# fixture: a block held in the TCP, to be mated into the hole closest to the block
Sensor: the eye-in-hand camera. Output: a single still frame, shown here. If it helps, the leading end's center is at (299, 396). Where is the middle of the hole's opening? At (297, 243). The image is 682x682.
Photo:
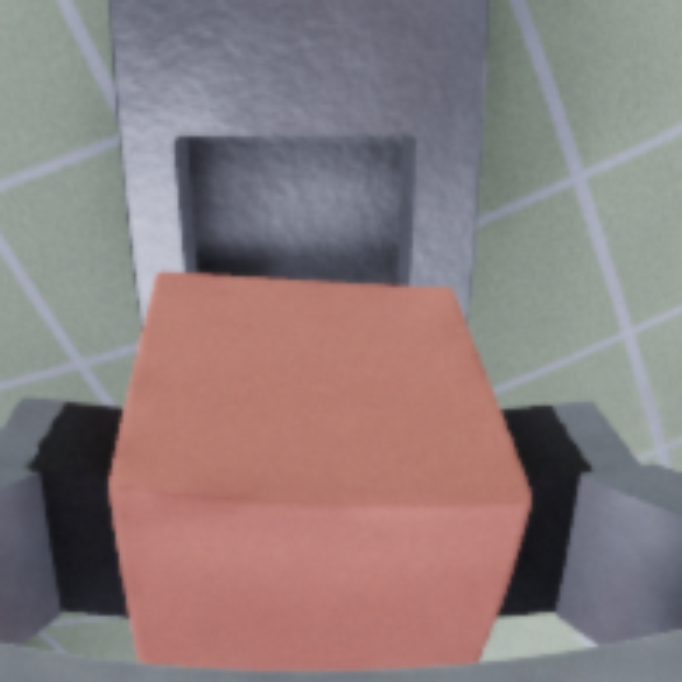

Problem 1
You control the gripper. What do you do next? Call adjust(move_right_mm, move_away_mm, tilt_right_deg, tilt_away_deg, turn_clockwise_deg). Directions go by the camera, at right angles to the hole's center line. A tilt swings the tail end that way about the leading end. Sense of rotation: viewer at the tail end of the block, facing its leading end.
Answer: adjust(0.3, -2.0, 1, 1, -4)
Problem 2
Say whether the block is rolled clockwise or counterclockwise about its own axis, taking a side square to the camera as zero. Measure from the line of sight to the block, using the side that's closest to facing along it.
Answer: Clockwise
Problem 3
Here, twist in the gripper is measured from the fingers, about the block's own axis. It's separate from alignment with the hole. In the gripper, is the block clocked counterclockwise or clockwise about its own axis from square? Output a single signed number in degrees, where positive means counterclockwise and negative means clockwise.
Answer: -2.1
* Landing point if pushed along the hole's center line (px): (295, 253)
